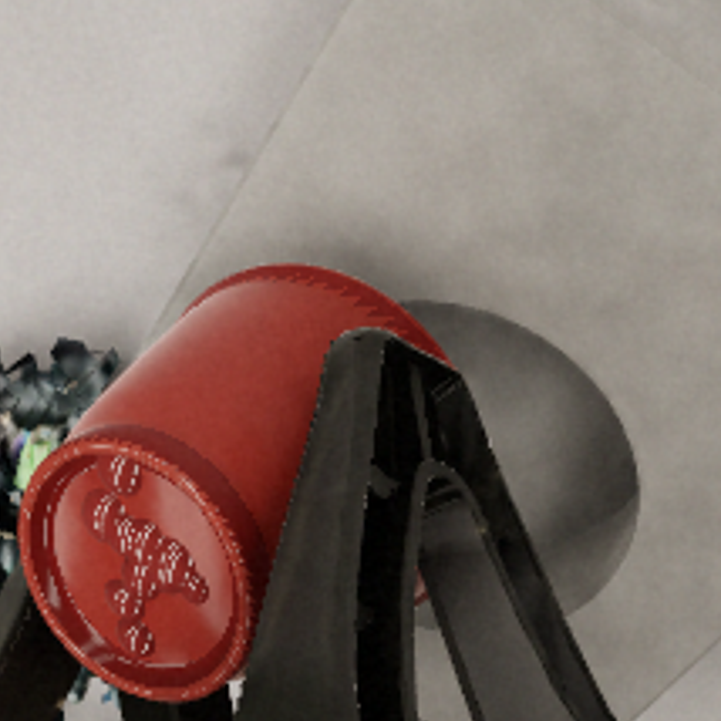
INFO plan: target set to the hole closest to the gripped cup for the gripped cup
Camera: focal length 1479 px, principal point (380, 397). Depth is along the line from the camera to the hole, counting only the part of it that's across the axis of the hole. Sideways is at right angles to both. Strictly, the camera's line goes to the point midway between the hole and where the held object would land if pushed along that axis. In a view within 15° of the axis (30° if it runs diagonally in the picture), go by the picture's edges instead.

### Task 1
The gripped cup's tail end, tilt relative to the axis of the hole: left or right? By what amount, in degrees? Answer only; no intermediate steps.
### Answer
Left, 12°
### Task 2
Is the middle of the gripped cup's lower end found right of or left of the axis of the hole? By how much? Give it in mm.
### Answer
Left, 13.5 mm
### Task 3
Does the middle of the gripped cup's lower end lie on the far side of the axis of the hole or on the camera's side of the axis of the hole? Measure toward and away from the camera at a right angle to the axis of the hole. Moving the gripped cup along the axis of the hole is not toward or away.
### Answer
Camera's side
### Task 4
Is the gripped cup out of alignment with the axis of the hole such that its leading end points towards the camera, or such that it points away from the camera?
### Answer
Away
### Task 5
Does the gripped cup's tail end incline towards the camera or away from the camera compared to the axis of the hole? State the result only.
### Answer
Towards
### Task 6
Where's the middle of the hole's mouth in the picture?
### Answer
(444, 478)
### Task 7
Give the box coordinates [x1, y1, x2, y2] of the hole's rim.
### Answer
[264, 302, 639, 636]
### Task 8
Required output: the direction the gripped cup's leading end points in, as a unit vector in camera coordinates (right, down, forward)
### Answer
[0.47, -0.32, 0.82]
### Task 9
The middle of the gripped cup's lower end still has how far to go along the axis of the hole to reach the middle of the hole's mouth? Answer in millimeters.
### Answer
11.0 mm
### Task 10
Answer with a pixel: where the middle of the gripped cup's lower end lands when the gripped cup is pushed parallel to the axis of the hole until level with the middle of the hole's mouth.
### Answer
(350, 395)
